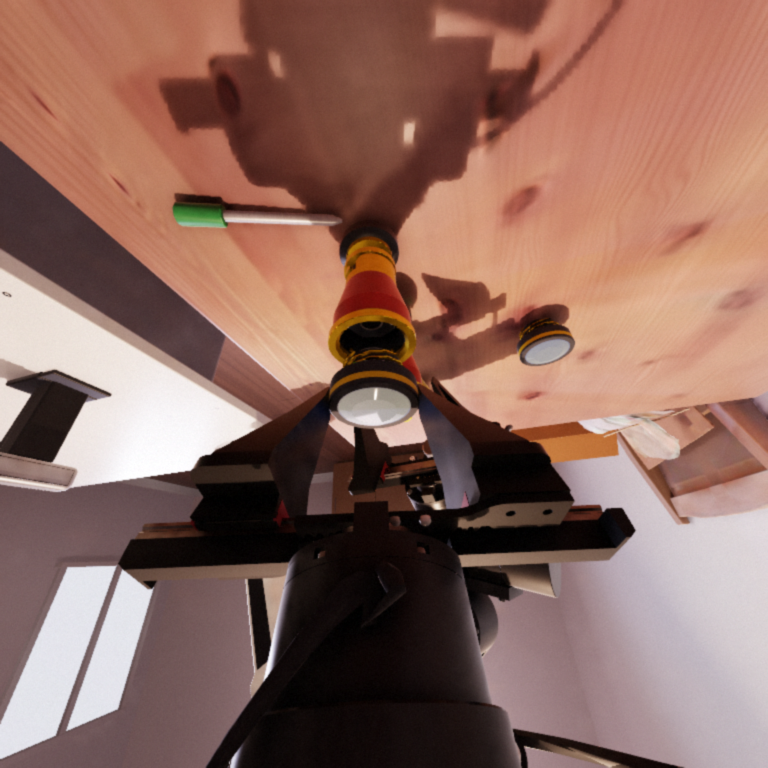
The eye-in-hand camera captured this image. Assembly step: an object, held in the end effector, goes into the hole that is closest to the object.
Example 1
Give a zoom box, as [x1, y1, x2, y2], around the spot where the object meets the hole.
[290, 300, 450, 460]
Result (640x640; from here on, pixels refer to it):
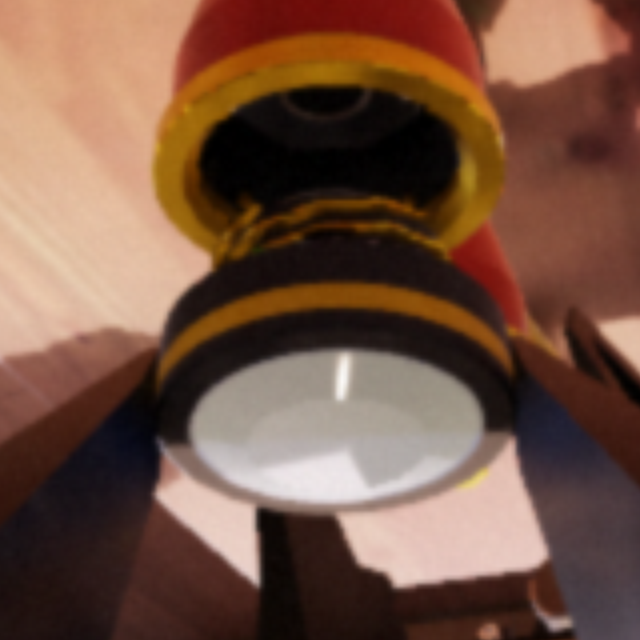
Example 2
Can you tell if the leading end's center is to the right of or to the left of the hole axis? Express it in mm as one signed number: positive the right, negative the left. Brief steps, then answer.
Leading end at [332, 246], hole at [330, 186]
Gap along the axis ≈ 3.2 mm
Pushed straight in, it lands at [332, 230]
Its miss has a component of 0.5 px to the right
Scale that way ≈ 6.33 px/mm
Offset = 0.5 / 6.33 = 0.1 mm
Answer: 0.1
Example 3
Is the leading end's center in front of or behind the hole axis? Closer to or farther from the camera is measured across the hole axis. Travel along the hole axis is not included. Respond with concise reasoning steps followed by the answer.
Leading end at [332, 246], hole at [330, 186]
Gap along the axis ≈ 3.2 mm
Pushed straight in, it lands at [332, 230]
Its miss has a component of 43.9 px away from the viewer
Scale that way ≈ 3.83 px/mm
Offset = 43.9 / 3.83 = 11.5 mm
Answer: behind
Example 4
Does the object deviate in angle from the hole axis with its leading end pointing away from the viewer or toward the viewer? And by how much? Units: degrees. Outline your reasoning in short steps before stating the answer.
If it were straight, the object would be seen about 55° from end-on
It's seen about 50° from end-on
Its rear end leans 55 - 50 = 5° toward the viewer, so its leading end points away from the viewer
Answer: away, 5 degrees
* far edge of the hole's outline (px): [332, 267]
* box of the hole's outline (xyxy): [186, 87, 470, 266]
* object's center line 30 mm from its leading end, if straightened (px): [338, 412]
